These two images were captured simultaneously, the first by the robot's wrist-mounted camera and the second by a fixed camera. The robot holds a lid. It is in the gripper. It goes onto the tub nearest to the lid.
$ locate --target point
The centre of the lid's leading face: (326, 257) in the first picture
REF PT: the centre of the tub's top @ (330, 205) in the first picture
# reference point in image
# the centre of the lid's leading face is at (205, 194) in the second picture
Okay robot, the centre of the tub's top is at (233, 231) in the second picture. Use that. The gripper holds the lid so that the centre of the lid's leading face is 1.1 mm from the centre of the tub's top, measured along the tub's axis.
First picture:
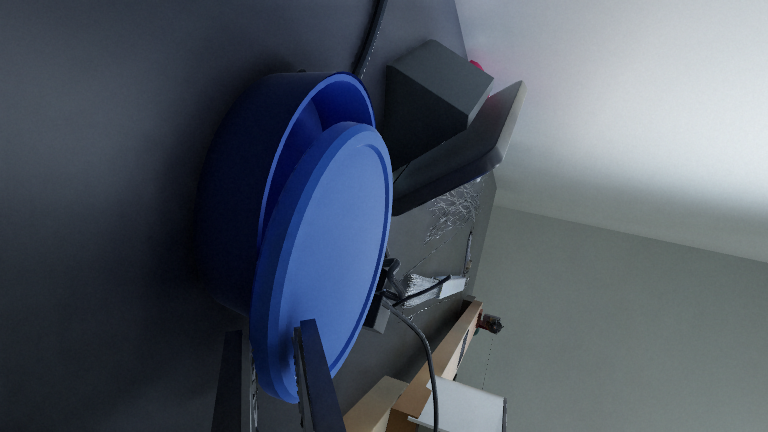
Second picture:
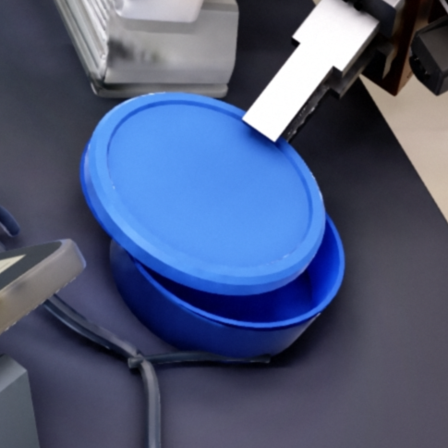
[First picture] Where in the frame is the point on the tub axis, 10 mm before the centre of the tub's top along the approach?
(356, 211)

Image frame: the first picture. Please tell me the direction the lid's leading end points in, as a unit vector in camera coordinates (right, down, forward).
[-0.93, -0.22, 0.28]

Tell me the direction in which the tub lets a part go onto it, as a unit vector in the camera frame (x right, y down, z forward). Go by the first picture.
[-0.94, -0.22, 0.28]

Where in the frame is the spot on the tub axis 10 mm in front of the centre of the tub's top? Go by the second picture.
(242, 214)

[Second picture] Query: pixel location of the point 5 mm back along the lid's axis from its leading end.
(209, 185)

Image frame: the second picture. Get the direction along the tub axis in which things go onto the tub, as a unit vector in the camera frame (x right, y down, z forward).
[-0.39, 0.67, 0.63]

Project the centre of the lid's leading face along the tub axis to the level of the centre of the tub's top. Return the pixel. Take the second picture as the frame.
(204, 196)

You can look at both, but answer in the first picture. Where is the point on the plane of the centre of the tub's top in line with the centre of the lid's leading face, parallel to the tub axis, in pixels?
(323, 256)

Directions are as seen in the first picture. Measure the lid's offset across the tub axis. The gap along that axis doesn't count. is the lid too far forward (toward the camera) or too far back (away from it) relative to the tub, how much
too far back, 6.0 mm

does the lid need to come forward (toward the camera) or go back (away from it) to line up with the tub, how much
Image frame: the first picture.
forward, 6.0 mm

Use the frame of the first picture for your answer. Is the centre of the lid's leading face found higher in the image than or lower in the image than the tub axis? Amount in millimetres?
lower, 18.3 mm

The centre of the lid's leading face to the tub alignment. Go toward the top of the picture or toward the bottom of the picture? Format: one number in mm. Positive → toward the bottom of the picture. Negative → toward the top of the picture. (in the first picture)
-18.3

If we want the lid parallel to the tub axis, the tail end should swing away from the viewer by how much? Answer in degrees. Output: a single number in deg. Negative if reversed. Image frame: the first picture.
0
